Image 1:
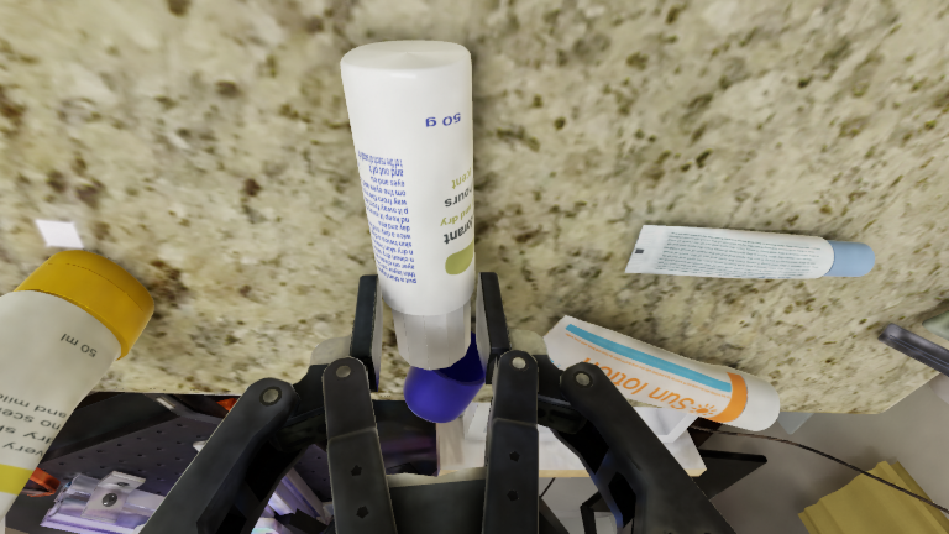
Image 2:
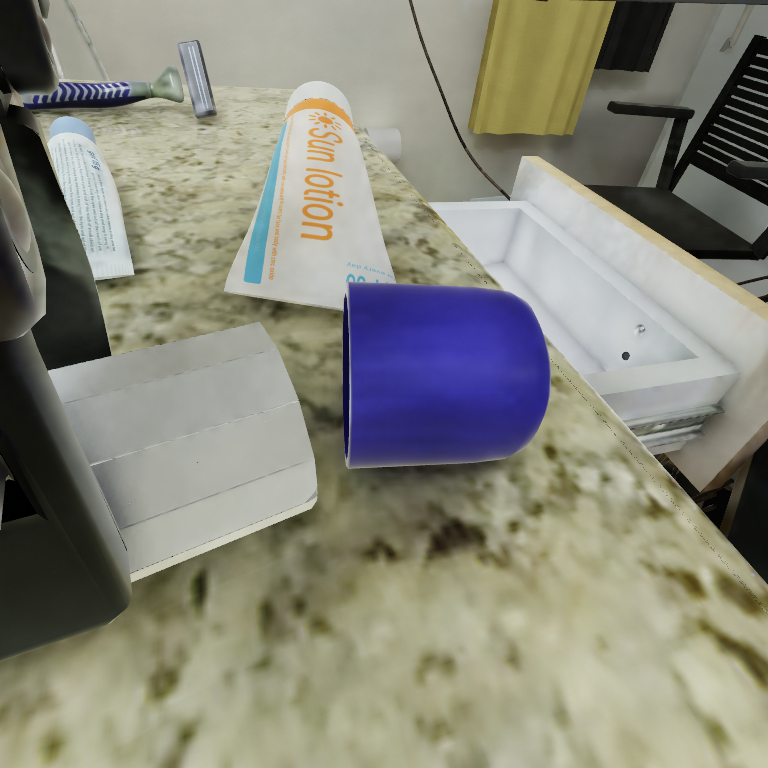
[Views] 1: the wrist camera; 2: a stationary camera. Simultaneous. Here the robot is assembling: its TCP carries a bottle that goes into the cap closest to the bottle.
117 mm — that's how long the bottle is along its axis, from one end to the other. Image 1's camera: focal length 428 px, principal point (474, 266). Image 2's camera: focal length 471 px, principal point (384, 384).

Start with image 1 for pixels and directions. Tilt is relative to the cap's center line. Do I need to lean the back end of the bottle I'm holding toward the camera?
No.

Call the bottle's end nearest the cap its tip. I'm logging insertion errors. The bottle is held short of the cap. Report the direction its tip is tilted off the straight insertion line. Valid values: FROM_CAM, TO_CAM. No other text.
FROM_CAM

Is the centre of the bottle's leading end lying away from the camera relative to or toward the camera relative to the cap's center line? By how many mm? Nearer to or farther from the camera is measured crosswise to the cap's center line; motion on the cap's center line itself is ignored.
13.3 mm toward

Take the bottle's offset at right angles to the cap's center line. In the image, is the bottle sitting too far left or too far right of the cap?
Left

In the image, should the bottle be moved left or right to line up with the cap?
Right

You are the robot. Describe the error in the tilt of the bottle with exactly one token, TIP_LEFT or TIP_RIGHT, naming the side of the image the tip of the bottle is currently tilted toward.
TIP_RIGHT

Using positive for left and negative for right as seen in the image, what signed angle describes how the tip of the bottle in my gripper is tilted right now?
-22°
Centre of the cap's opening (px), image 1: (458, 352)
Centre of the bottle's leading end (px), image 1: (434, 340)
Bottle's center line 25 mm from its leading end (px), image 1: (430, 299)
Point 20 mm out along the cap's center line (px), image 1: (474, 325)
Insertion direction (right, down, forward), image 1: [-0.40, 0.73, 0.55]
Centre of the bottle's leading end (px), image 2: (280, 415)
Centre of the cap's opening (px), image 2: (346, 376)
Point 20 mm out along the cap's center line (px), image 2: (246, 376)
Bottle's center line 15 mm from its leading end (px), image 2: (188, 444)
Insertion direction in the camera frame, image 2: [0.99, 0.00, 0.12]
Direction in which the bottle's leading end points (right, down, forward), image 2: [0.87, -0.28, 0.40]
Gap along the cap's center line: 11.7 mm
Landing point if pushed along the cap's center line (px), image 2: (350, 414)
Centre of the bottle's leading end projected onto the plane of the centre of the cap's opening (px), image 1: (425, 356)

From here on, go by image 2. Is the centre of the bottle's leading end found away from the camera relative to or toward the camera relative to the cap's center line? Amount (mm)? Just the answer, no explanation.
16.8 mm toward

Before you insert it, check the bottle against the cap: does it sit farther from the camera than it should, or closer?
Closer
